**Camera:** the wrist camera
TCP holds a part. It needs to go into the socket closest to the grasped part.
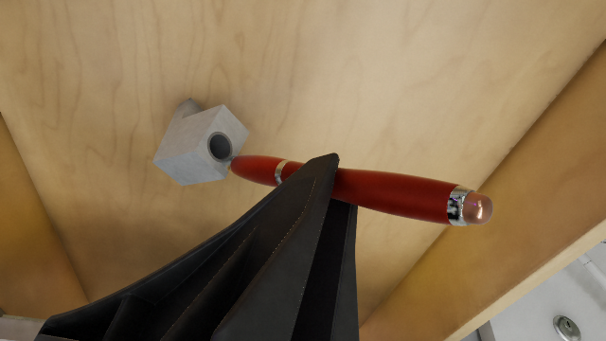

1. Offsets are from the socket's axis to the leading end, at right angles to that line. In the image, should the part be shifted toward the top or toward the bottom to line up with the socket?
Toward the top
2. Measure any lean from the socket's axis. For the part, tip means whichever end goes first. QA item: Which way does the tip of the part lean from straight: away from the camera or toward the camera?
The tip leans 13° away from the camera.
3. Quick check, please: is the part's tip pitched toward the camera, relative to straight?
No
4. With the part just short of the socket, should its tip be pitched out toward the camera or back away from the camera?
Out toward the camera
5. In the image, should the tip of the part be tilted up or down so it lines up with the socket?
down
